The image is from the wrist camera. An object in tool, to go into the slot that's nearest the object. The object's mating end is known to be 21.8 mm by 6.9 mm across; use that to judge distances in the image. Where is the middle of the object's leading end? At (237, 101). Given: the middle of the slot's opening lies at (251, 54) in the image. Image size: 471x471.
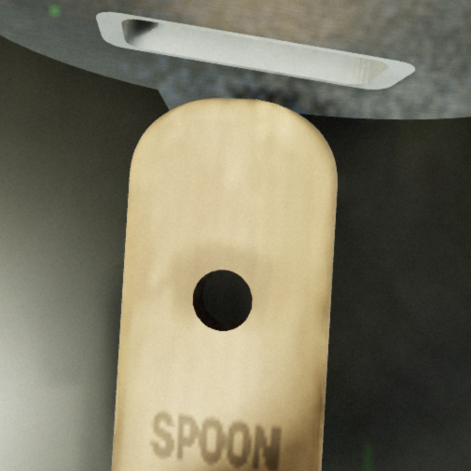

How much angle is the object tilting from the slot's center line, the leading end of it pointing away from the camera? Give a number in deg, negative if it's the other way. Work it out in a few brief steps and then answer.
Leading end at (237, 101)
30 mm back along its center line: (220, 383)
If it were straight, that would be at (192, 381)
The difference has a component of 0.8 px further from the camera
At about 1.83 px/mm, that's 0.8 / 1.83 = 0.4 mm
Its tail end leans asin(0.4 / 30) = 1° that way, so its leading end points nearer to the camera
=> -1

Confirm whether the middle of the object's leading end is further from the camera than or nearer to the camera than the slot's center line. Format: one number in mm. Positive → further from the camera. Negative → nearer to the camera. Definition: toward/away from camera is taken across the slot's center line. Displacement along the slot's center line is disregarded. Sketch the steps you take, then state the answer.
Leading end at (237, 101), slot at (251, 54)
Gap along the axis ≈ 4.3 mm
Pushed straight in, it lands at (243, 62)
Its miss has a component of 9.1 px further from the camera
Scale that way ≈ 2.3 px/mm
Offset = 9.1 / 2.3 = 4.0 mm
=> 4.0

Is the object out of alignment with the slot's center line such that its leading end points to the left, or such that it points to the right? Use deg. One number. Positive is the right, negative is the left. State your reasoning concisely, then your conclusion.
Leading end at (237, 101)
30 mm back along its center line: (220, 383)
If it were straight, that would be at (192, 381)
The difference has a component of 28.7 px to the right
At about 9.54 px/mm, that's 28.7 / 9.54 = 3.0 mm
Its tail end leans asin(3.0 / 30) = 6° that way, so its leading end points to the left
=> -6

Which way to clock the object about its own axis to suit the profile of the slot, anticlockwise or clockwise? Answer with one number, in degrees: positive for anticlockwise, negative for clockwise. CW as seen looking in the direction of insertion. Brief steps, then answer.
Across its leading end, its midline runs from (175, 99) to (300, 103)
Matched to the slot, that would run from (174, 97) to (299, 105)
So it's rolled about 12° anticlockwise
=> -12
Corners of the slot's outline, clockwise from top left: (119, 15), (395, 63), (362, 86), (125, 45)
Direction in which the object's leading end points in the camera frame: [0.06, -1.00, 0.05]
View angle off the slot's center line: 76°
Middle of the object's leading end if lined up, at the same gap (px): (244, 95)
